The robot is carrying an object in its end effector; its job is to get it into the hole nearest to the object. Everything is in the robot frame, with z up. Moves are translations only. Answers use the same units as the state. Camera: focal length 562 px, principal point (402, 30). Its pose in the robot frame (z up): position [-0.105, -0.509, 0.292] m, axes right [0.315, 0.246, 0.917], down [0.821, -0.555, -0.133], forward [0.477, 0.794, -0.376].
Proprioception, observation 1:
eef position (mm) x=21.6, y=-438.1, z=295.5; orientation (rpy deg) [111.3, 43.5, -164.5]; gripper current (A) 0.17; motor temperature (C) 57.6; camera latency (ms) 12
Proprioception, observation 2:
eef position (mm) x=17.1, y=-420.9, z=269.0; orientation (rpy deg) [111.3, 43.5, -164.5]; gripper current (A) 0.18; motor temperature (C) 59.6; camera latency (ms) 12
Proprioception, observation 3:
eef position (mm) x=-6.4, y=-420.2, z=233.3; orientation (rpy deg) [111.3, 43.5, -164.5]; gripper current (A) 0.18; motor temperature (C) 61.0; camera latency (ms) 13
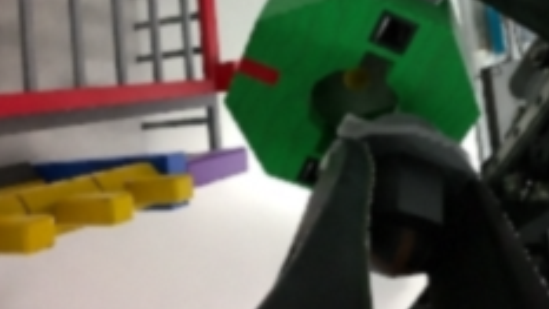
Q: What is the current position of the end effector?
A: x=-6.4, y=-420.2, z=233.3
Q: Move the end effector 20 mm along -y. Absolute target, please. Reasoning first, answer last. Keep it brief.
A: Now at x=-6.4, y=-420.2, z=233.3
Move by x=0.0, y=-20.0, z=0.0
x: -6.4 + 0.0 = -6.4
y: -420.2 - 20.0 = -440.2
z: 233.3 + 0.0 = 233.3
Final answer: x=-6.4, y=-440.2, z=233.3
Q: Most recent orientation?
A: [111.3, 43.5, -164.5]
